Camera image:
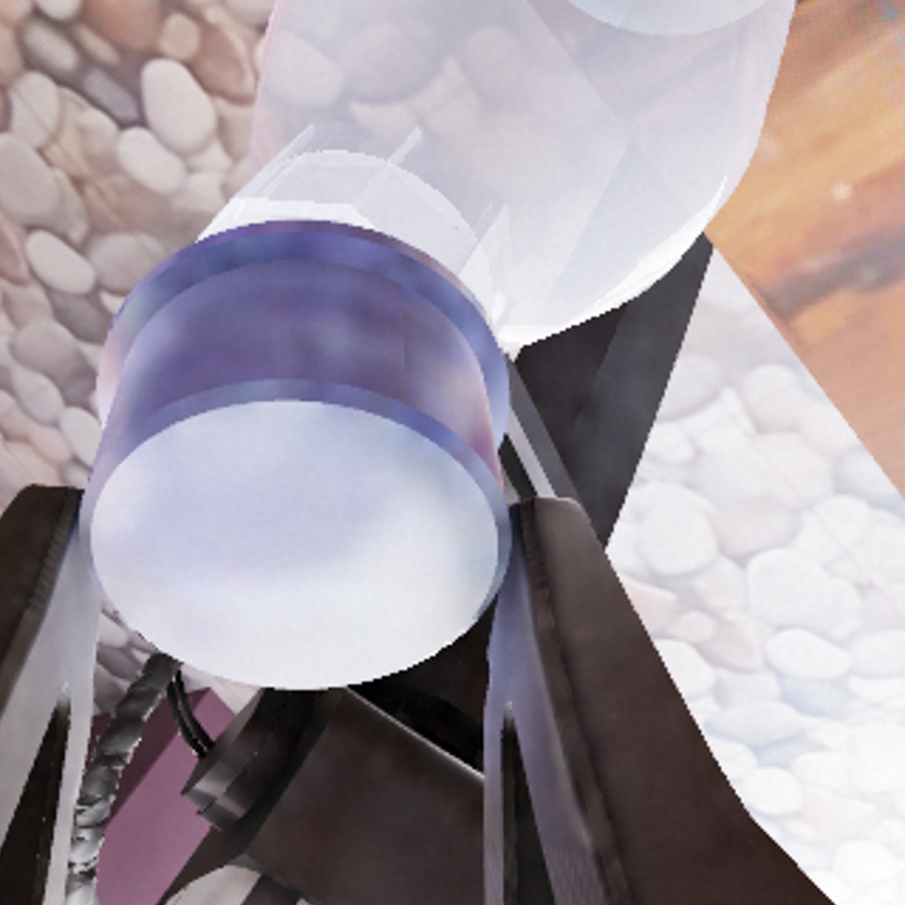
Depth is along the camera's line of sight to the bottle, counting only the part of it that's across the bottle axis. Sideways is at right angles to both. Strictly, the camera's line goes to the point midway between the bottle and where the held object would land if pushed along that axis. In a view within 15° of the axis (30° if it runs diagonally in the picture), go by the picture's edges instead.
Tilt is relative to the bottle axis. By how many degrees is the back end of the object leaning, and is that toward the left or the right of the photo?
19.0°, toward the right.

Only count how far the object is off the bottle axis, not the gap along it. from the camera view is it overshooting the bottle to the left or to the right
to the right

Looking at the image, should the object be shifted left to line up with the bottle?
Yes

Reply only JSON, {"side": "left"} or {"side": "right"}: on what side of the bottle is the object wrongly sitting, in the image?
{"side": "right"}

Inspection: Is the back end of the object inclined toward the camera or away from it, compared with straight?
The back end is inclined 12.6° toward the camera.

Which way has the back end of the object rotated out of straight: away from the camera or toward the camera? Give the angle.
Toward the camera, 12.6°
